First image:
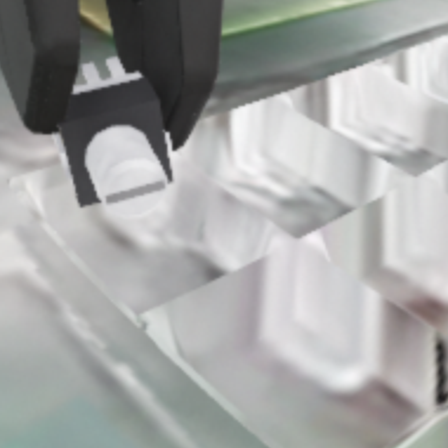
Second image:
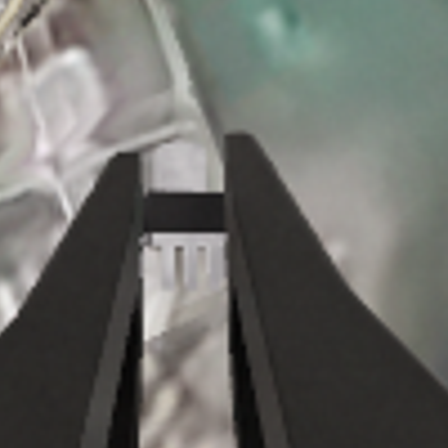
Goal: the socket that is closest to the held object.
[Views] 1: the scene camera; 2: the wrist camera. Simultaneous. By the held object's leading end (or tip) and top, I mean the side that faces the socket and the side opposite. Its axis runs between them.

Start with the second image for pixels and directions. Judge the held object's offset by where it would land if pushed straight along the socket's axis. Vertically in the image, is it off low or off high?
Low

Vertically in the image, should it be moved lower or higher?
Higher

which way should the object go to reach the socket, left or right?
left

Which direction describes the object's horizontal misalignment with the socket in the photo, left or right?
Right

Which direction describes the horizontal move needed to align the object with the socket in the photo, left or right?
Left

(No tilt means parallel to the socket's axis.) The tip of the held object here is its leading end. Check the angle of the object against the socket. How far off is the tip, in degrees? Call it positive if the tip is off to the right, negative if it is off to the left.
-11.0°

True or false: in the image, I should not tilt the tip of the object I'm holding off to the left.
True

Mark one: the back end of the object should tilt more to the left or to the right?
left

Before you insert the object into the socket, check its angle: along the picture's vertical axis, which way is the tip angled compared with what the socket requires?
Down

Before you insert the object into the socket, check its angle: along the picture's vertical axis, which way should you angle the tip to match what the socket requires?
Up
